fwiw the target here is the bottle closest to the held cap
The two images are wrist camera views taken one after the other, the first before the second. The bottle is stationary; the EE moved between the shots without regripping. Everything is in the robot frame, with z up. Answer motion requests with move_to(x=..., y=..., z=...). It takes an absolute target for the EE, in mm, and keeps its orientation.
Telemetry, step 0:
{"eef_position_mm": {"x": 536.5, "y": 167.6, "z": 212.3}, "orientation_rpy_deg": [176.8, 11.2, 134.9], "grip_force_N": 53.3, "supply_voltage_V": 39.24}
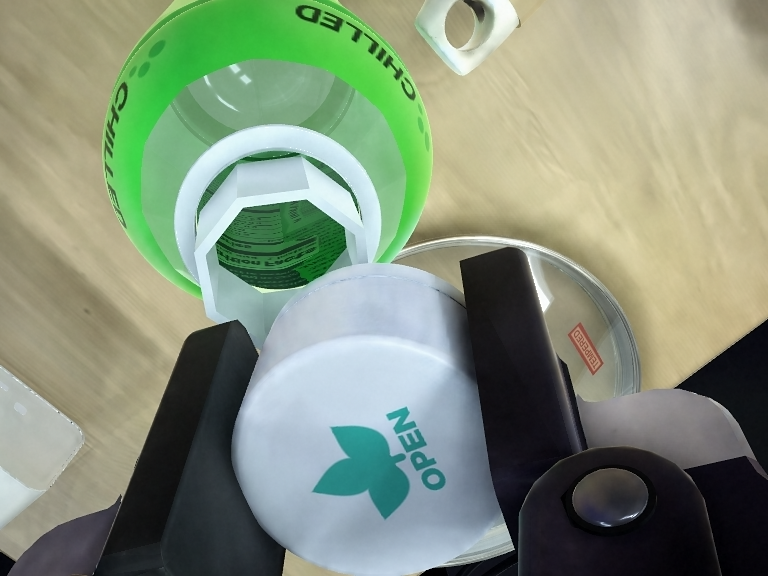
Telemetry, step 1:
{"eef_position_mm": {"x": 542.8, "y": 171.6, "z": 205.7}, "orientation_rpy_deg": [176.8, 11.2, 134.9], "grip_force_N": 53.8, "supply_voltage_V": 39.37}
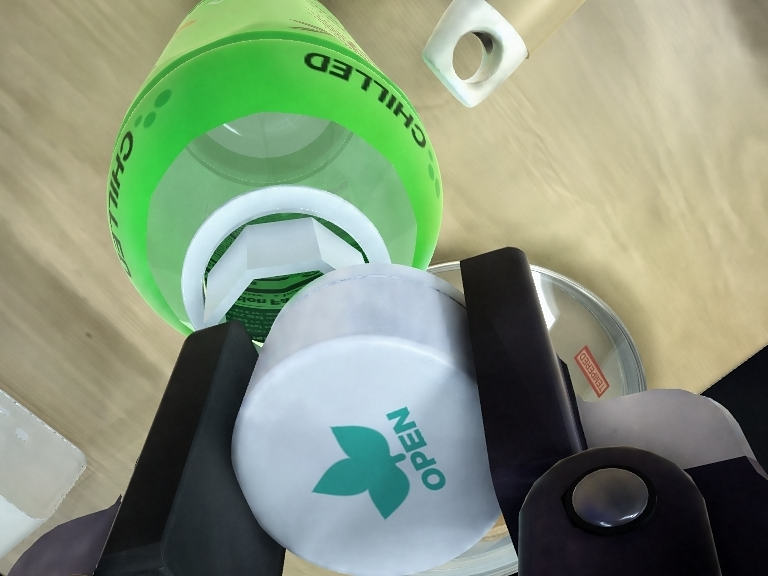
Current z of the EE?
205.7
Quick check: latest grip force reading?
53.8 N
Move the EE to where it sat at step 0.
move_to(x=536.5, y=167.6, z=212.3)
